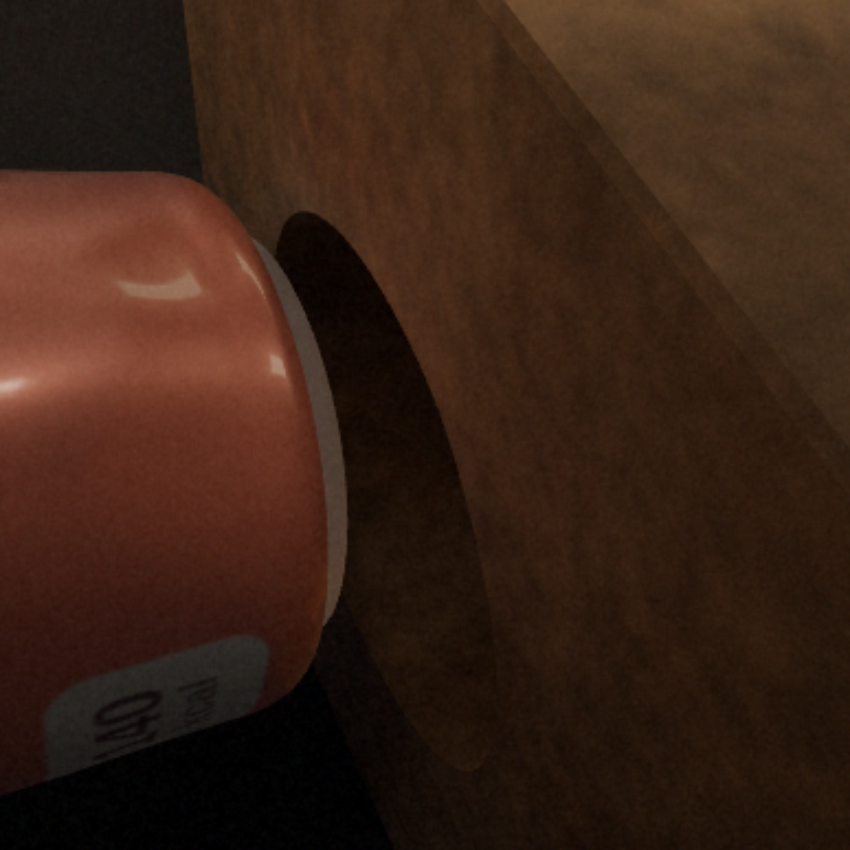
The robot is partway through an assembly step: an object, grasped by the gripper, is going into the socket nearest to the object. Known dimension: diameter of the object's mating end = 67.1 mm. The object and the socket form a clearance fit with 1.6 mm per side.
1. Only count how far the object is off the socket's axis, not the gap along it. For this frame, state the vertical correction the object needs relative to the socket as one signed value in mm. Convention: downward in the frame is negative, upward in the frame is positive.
-10.5 mm

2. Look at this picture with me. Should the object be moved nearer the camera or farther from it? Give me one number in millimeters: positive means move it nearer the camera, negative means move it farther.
+11.8 mm

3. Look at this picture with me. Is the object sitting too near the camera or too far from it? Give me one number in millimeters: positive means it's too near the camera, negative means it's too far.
-11.8 mm

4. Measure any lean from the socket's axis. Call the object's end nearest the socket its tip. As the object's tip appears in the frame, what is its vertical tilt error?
Tip tilted down

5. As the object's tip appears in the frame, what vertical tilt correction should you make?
Tip tilted up

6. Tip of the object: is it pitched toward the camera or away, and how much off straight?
Away, 7°
